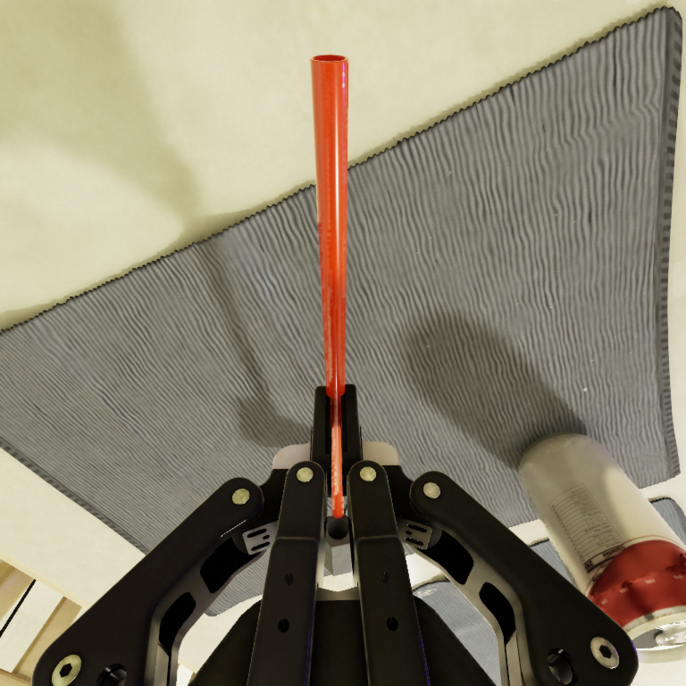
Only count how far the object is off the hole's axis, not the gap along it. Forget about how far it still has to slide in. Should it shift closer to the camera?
Yes
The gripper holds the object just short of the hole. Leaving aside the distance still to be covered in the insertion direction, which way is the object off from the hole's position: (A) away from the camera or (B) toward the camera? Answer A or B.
A
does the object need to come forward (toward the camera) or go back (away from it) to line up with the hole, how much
forward, 9.2 mm
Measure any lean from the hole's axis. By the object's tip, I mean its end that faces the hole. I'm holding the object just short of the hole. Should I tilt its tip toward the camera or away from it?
Toward the camera.
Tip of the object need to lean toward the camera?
Yes
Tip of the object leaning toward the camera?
No
